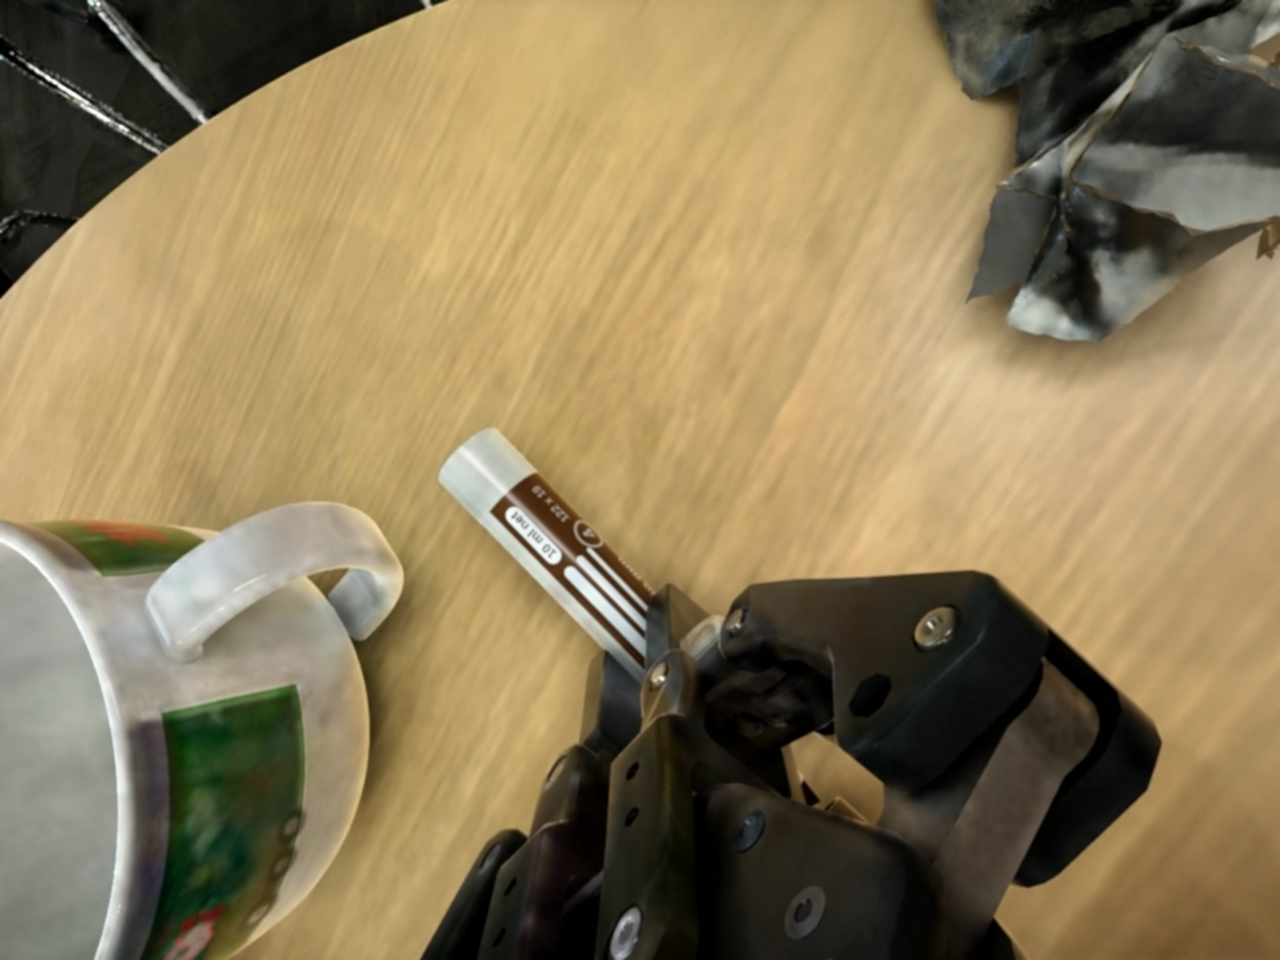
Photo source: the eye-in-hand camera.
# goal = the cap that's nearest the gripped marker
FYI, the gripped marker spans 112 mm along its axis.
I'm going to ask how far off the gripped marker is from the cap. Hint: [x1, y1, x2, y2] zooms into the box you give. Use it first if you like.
[760, 770, 870, 880]
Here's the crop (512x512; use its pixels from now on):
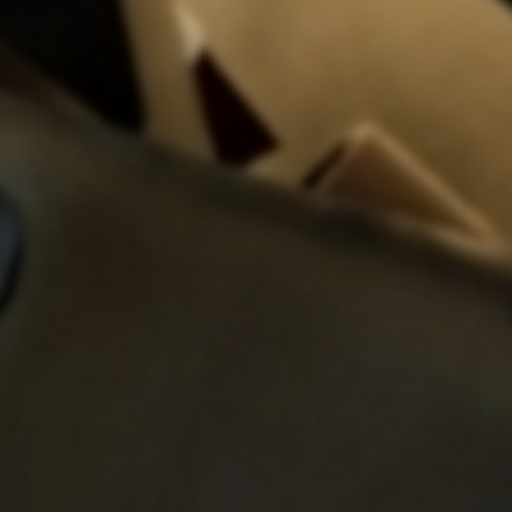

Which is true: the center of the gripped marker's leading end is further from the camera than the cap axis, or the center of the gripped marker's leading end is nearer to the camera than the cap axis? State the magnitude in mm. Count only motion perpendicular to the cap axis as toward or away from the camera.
Unclear from this view: somewhere between 7.0 mm nearer and 7.0 mm further. I'd look again from closer, or from another side.

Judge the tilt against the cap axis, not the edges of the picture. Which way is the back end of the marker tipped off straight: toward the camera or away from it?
The back end is tipped toward the camera.

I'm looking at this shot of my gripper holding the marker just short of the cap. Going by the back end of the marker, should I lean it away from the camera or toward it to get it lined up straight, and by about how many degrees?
Away from the camera, 13°

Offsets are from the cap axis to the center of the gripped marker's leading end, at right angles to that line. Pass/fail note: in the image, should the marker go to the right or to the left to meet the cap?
To the left

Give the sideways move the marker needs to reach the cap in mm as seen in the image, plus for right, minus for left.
-2.1 mm

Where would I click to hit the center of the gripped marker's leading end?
(259, 178)

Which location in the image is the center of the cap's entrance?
(256, 241)

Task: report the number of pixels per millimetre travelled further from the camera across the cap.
1.5

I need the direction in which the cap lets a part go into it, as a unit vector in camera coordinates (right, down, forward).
[0.68, 0.65, -0.34]

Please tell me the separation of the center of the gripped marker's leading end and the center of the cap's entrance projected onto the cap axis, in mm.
1.8 mm

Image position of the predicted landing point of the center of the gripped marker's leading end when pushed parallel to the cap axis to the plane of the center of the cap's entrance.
(288, 208)

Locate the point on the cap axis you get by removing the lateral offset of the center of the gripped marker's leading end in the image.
(228, 210)
